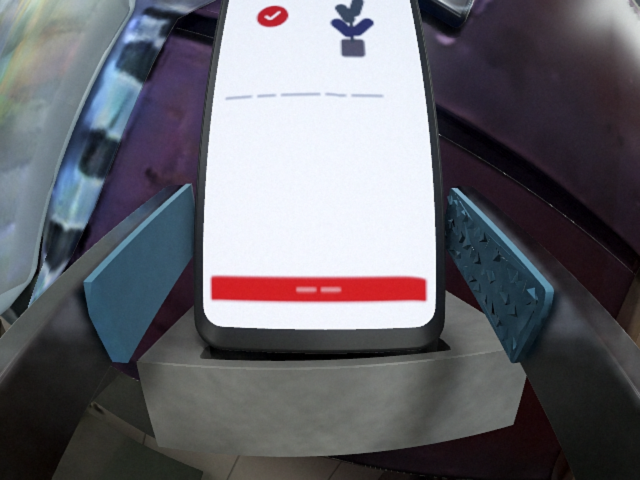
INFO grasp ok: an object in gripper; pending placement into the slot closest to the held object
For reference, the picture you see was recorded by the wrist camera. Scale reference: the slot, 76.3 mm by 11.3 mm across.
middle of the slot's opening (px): [327, 351]
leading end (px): [318, 350]
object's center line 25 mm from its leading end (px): [318, 266]
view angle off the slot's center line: 64°
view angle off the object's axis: 74°
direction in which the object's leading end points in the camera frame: [0.00, 1.00, -0.06]
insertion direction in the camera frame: [0.01, 0.99, 0.11]
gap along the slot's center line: 1.0 mm
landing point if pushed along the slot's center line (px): [319, 353]
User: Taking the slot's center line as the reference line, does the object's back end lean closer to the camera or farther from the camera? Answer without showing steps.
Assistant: farther
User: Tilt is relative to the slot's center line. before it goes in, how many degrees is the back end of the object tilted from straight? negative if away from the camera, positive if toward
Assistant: -10°
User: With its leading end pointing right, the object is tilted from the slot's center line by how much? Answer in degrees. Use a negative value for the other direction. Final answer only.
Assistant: 0
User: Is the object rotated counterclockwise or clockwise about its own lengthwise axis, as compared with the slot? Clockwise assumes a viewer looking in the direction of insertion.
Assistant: clockwise
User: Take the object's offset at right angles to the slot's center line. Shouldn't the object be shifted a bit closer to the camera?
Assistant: No
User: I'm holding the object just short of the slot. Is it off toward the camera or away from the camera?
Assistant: It's off toward the camera.
